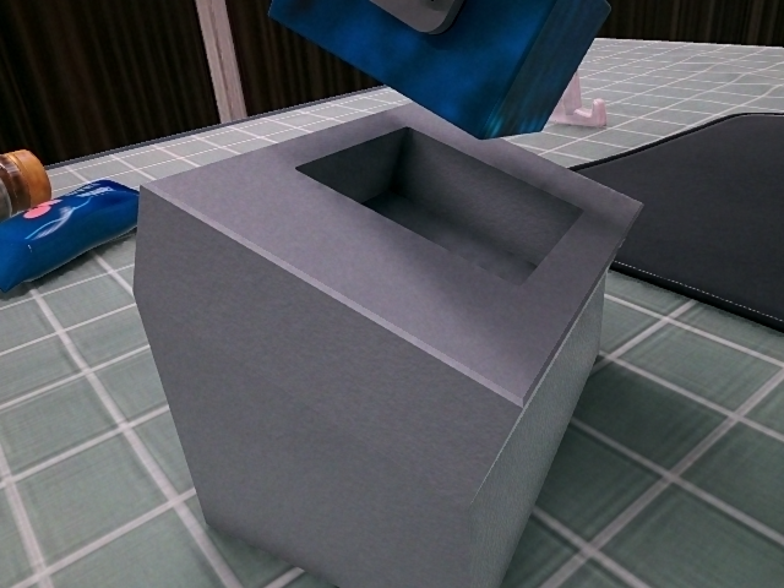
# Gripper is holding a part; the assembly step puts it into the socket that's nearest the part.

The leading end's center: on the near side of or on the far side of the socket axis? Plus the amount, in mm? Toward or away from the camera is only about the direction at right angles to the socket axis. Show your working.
Leading end at (419, 80), socket at (452, 191)
Gap along the axis ≈ 22.4 mm
Pushed straight in, it lands at (396, 154)
Its miss has a component of 16.8 px to the far side
Scale that way ≈ 1.3 px/mm
Offset = 16.8 / 1.3 = 12.9 mm
So: 12.9 mm to the far side

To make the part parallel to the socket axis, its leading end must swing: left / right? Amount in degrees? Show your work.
Leading end at (419, 80)
10 mm back along its center line: (435, 45)
If it were straight, that would be at (430, 43)
The difference has a component of 5.1 px right
At about 3.74 px/mm, that's 5.1 / 3.74 = 1.4 mm
Its rear end leans asin(1.4 / 10) = 8° that way, so its leading end points left
So: 8° right

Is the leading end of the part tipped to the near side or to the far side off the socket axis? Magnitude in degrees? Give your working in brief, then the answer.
Leading end at (419, 80)
10 mm back along its center line: (435, 45)
If it were straight, that would be at (430, 43)
The difference has a component of 0.9 px to the far side
At about 0.79 px/mm, that's 0.9 / 0.79 = 1.1 mm
Its rear end leans asin(1.1 / 10) = 6° that way, so its leading end points to the near side
So: 6° to the near side

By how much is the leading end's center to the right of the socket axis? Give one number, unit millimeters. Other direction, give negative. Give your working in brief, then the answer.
Leading end at (419, 80), socket at (452, 191)
Gap along the axis ≈ 22.4 mm
Pushed straight in, it lands at (396, 154)
Its miss has a component of 64.7 px left
Scale that way ≈ 3.5 px/mm
Offset = 64.7 / 3.5 = 18.5 mm
So: -18.5
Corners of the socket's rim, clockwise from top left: (292, 168), (407, 126), (585, 210), (519, 287)
